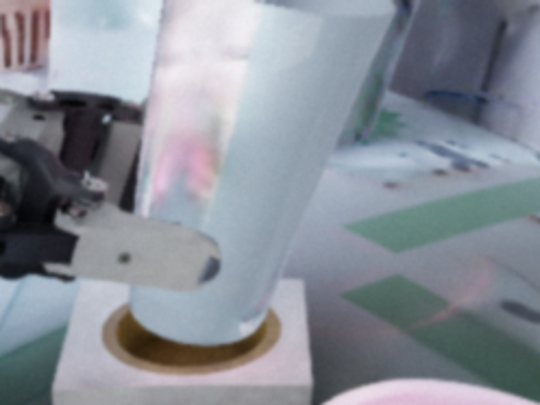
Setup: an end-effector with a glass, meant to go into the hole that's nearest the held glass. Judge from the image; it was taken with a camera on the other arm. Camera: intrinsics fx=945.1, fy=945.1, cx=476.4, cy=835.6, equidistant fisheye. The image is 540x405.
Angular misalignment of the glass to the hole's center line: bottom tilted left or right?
Left
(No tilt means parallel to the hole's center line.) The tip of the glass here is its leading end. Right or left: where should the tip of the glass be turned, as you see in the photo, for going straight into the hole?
right
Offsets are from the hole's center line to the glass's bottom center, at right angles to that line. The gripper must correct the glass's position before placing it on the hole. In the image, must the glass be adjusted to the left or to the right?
To the left
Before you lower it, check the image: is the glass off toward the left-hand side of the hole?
No
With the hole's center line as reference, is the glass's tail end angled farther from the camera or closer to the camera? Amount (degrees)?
Closer, 5°
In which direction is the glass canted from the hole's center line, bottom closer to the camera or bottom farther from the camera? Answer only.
Farther
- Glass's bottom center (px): (196, 308)
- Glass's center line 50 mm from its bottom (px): (222, 196)
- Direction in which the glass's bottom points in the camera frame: [-0.36, 0.42, 0.83]
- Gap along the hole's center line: 7 mm
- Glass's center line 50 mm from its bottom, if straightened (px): (201, 190)
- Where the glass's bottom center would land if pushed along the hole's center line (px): (195, 323)
